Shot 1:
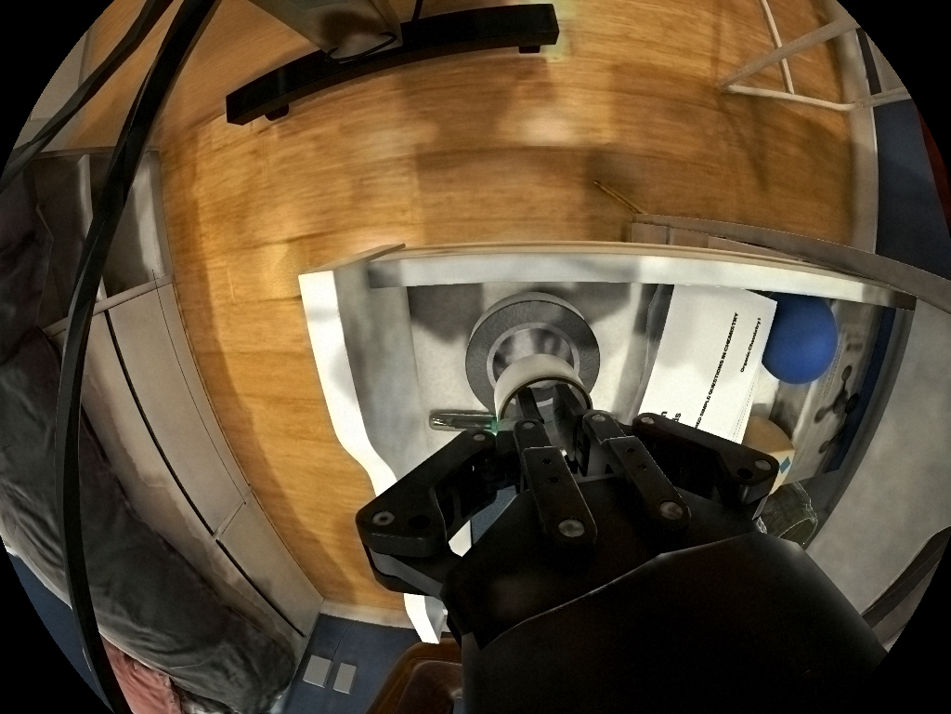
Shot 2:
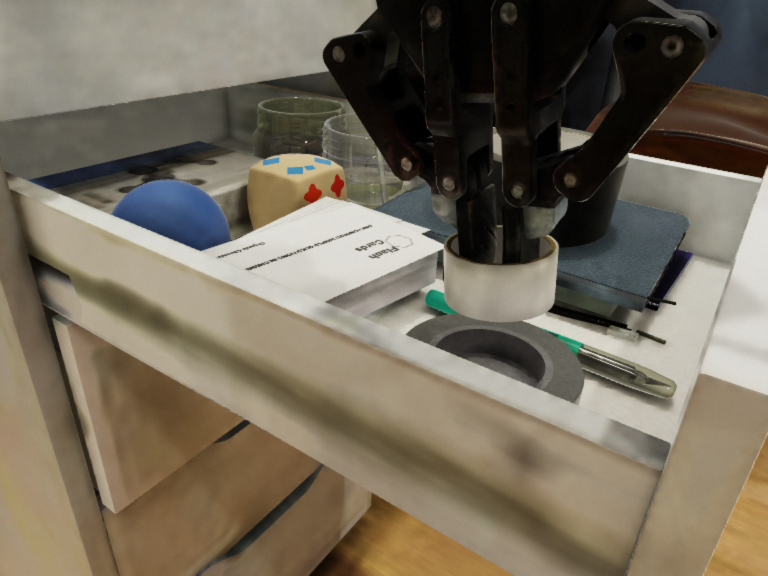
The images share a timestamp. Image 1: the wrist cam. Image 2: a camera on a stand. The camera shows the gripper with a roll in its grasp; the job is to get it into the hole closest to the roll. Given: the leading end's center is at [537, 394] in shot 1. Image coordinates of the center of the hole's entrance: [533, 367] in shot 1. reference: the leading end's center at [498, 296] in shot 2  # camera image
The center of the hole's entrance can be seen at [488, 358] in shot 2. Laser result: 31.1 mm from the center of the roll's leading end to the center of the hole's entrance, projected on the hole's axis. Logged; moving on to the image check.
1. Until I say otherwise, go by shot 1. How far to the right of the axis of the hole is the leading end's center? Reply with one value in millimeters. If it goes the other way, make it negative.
0.0

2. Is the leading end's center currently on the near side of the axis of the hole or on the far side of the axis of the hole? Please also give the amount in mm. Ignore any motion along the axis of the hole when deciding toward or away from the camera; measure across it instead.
Far side, 0.7 mm

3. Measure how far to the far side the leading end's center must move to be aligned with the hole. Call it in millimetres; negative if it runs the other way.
-0.7

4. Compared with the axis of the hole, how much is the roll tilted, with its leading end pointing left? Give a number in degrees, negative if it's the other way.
5.9
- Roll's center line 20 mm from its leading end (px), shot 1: [545, 415]
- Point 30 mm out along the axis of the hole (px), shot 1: [537, 392]
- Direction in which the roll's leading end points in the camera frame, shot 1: [-0.02, -0.39, 0.92]
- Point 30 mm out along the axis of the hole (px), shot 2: [497, 299]
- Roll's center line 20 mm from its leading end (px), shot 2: [499, 251]
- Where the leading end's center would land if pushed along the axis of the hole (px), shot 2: [489, 357]
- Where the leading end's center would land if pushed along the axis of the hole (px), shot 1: [533, 368]

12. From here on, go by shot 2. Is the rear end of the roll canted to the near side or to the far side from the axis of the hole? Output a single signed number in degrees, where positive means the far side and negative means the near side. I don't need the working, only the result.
1.6
